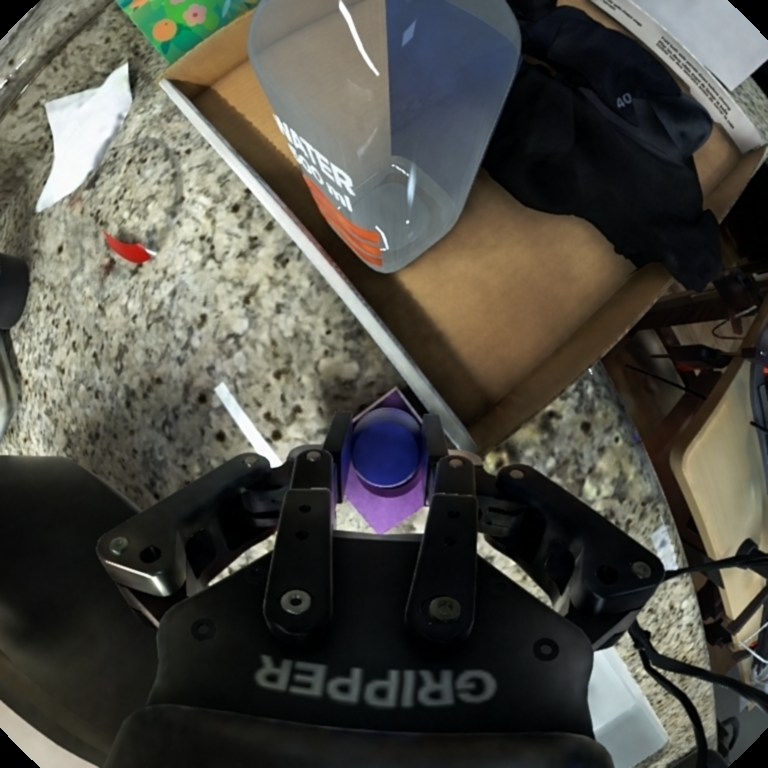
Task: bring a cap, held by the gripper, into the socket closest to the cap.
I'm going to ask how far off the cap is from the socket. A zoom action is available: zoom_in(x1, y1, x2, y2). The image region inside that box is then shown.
zoom_in(260, 340, 480, 560)
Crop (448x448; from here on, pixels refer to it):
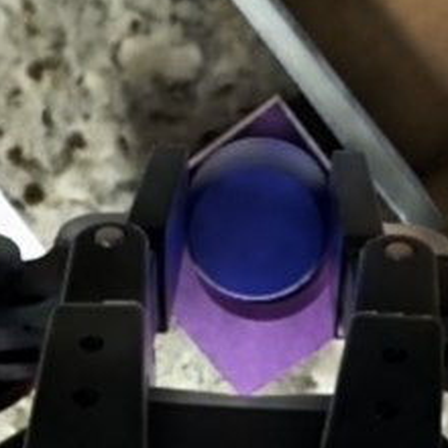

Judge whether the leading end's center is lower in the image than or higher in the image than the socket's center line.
higher

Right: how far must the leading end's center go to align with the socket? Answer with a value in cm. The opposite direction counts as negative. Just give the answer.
0.09

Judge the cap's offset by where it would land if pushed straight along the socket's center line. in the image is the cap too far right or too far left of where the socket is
too far left

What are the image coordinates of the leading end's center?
[258, 209]

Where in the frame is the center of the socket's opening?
[263, 255]

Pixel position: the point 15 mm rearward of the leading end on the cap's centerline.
[256, 226]

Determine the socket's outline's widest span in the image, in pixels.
142

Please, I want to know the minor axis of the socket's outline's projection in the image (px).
134

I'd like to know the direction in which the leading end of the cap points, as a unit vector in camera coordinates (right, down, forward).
[0.04, -0.06, 1.00]

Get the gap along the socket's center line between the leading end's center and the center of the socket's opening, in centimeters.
0.76

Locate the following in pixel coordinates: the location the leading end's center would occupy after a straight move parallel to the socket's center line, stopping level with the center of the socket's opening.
[259, 202]

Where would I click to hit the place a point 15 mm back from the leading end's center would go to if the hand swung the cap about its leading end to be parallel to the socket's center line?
[256, 225]

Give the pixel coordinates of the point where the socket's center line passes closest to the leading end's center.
[263, 265]

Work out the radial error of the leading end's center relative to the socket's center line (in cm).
1.26
